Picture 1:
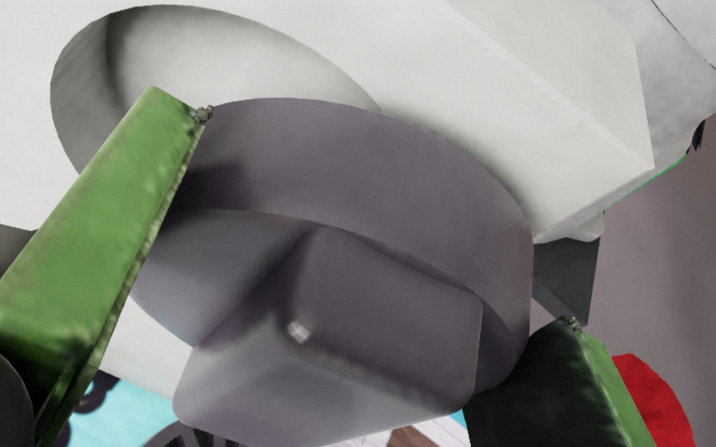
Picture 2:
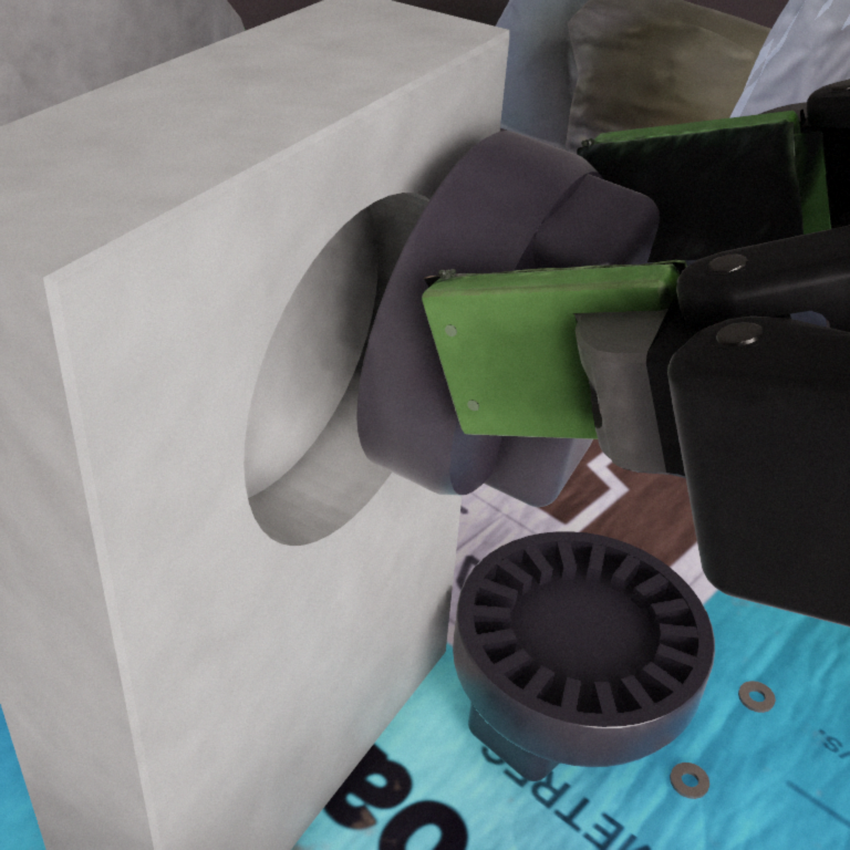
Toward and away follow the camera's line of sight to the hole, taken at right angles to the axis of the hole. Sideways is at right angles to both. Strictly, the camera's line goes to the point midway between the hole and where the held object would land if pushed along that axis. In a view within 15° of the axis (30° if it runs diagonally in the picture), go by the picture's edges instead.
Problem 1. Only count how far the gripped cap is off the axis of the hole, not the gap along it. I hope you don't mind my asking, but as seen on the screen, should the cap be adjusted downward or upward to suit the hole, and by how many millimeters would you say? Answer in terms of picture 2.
Downward, 16.9 mm
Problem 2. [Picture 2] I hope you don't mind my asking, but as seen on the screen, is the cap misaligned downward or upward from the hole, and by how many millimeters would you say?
Upward, 16.9 mm
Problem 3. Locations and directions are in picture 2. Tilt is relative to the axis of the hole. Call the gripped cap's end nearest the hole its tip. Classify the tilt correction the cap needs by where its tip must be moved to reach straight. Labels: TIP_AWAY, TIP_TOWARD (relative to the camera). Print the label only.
TIP_AWAY
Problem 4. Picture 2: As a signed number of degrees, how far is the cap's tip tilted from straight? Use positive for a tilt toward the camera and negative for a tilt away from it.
+6°
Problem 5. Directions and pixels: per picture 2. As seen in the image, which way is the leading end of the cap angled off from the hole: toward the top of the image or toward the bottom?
top
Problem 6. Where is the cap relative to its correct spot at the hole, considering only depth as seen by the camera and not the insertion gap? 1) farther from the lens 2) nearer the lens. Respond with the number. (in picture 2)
1
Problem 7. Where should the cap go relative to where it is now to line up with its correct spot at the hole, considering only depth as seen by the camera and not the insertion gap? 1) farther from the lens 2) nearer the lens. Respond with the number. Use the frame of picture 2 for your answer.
2
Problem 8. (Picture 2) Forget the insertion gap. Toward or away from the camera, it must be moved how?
Toward the camera
